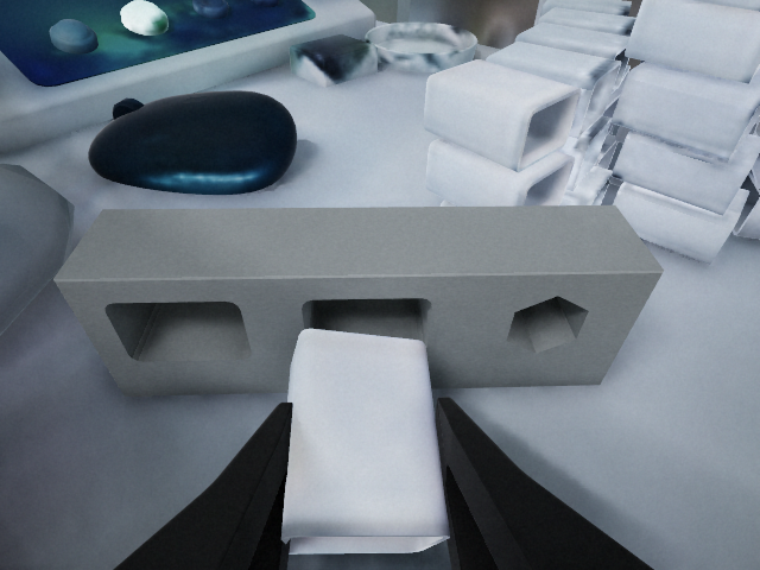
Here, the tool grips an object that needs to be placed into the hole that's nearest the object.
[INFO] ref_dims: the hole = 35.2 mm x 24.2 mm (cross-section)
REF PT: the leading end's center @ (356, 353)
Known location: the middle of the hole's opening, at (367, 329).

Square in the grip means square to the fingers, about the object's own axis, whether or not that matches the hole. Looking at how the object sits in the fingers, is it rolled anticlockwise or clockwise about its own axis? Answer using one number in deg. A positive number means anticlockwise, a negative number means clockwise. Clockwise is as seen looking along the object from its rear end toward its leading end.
-14

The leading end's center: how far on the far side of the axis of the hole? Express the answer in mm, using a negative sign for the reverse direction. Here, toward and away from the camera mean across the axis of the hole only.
0

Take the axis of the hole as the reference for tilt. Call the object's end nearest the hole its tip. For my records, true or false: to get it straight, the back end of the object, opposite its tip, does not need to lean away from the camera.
True

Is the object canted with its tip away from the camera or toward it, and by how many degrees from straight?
Tip toward the camera, 11°

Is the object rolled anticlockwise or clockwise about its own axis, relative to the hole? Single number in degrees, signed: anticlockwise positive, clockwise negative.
-14

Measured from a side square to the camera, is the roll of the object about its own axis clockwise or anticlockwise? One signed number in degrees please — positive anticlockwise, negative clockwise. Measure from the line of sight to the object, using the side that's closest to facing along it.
-14
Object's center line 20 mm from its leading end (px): (357, 426)
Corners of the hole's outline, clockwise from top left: (300, 300), (433, 297), (425, 355), (308, 358)
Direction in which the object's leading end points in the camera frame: [-0.04, -0.80, 0.60]
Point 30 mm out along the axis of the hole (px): (370, 424)
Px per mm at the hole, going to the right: 3.5
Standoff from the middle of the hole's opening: 8 mm
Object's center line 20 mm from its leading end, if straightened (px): (357, 419)
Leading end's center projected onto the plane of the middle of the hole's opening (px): (356, 331)
